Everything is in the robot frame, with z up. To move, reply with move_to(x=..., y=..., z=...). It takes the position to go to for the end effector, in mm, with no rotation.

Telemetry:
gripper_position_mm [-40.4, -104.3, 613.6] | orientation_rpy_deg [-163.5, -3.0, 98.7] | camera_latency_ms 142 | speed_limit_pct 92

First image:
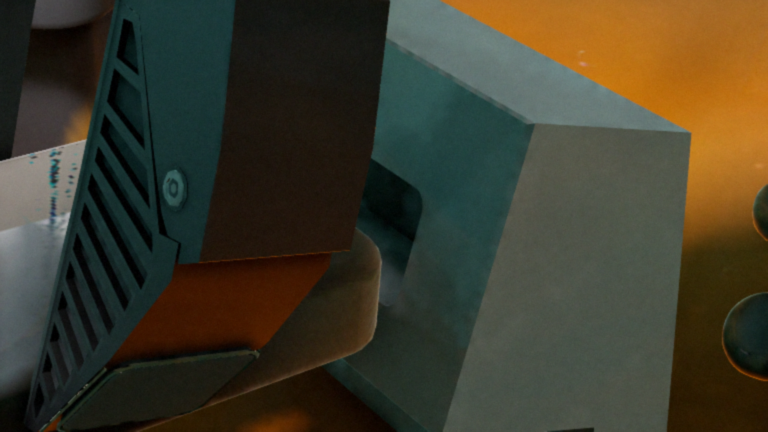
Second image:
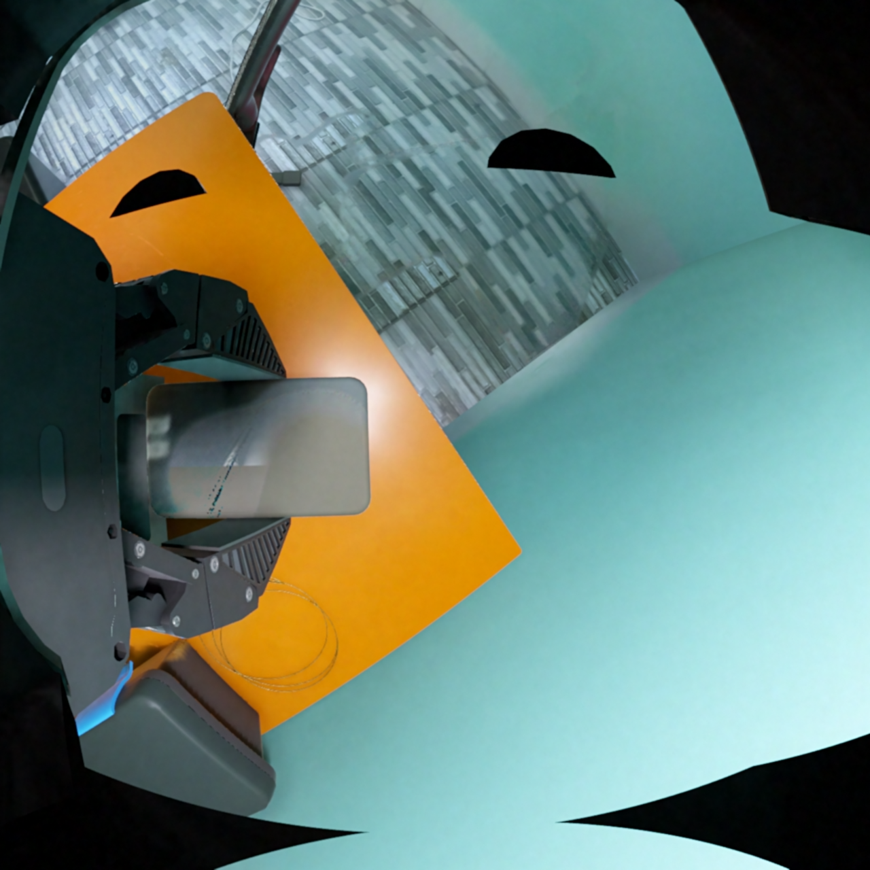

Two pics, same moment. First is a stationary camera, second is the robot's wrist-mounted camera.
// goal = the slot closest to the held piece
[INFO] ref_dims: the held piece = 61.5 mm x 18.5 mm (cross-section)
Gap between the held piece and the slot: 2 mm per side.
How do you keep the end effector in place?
move_to(x=-40.4, y=-104.3, z=613.6)
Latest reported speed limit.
92%
